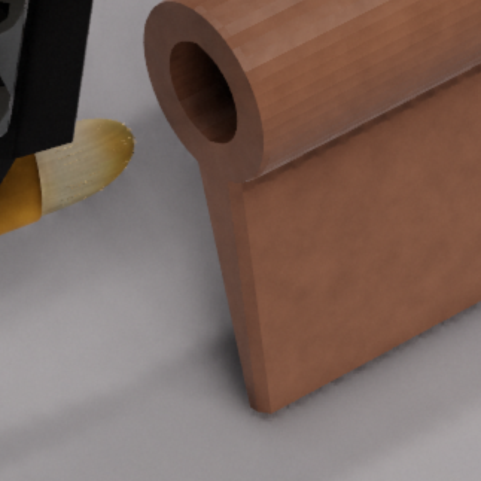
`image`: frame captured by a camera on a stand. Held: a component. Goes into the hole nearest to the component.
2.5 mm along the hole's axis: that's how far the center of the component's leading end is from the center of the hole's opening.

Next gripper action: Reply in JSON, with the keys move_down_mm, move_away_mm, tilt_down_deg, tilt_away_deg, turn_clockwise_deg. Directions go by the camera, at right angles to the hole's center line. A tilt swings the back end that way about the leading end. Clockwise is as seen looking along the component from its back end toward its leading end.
{"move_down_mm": -0.9, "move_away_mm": -8.8, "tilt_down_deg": 6, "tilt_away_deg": -5, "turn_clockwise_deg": 0}
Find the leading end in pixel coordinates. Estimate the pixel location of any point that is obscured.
(136, 138)
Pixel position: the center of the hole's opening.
(203, 92)
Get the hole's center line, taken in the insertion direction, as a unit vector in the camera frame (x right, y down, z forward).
[0.77, -0.39, 0.50]
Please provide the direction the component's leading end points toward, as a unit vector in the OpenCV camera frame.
[0.85, -0.32, 0.43]
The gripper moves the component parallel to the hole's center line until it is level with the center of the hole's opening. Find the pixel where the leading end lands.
(162, 125)
